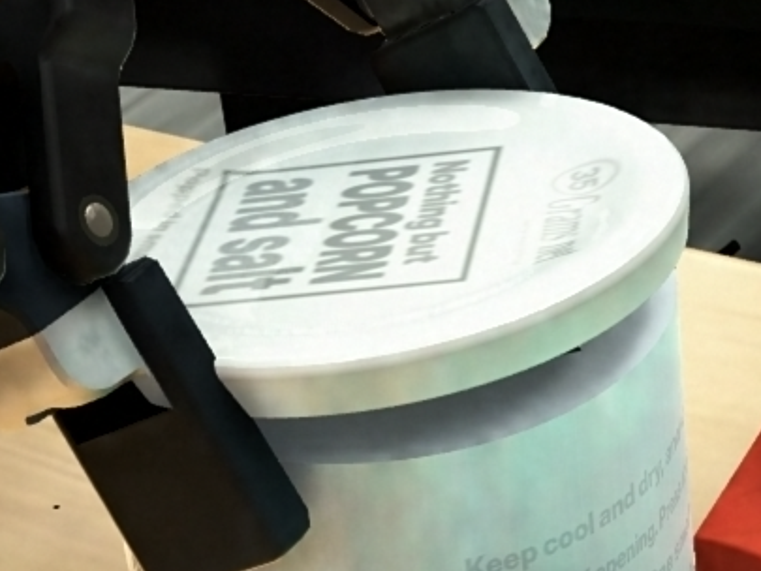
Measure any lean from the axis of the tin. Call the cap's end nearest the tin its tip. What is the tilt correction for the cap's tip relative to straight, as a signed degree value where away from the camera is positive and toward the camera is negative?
+6°
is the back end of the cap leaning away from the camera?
yes
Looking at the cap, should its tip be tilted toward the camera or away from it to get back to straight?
away
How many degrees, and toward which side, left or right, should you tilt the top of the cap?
4 degrees, right
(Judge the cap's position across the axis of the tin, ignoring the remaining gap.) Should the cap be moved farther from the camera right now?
Yes
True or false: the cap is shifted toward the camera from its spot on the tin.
True
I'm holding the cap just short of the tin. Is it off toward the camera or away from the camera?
It's off toward the camera.
